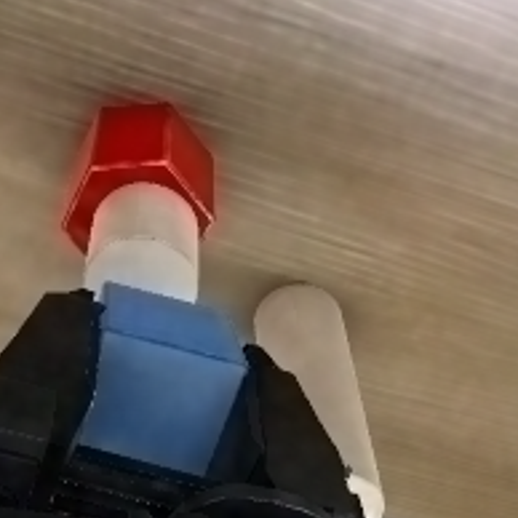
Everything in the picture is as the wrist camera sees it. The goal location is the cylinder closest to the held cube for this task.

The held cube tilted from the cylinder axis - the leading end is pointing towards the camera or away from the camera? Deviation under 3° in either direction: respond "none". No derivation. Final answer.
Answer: Away

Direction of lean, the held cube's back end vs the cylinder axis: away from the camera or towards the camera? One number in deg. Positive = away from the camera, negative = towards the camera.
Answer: -14.7

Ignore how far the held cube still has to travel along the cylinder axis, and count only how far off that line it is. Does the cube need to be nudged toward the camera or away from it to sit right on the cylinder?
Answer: Away from it

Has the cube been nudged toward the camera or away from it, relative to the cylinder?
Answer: Toward it

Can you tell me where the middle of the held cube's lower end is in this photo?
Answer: (149, 352)

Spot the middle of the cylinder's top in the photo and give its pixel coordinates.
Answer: (140, 287)

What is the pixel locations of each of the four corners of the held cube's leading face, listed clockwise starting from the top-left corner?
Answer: (103, 277), (231, 312), (192, 422), (70, 391)

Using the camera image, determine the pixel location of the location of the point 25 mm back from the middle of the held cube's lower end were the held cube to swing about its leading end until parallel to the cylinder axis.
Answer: (143, 428)

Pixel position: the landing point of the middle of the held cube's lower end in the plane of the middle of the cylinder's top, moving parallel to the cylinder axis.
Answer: (156, 271)

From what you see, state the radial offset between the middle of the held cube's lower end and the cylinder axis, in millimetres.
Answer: 6.2 mm
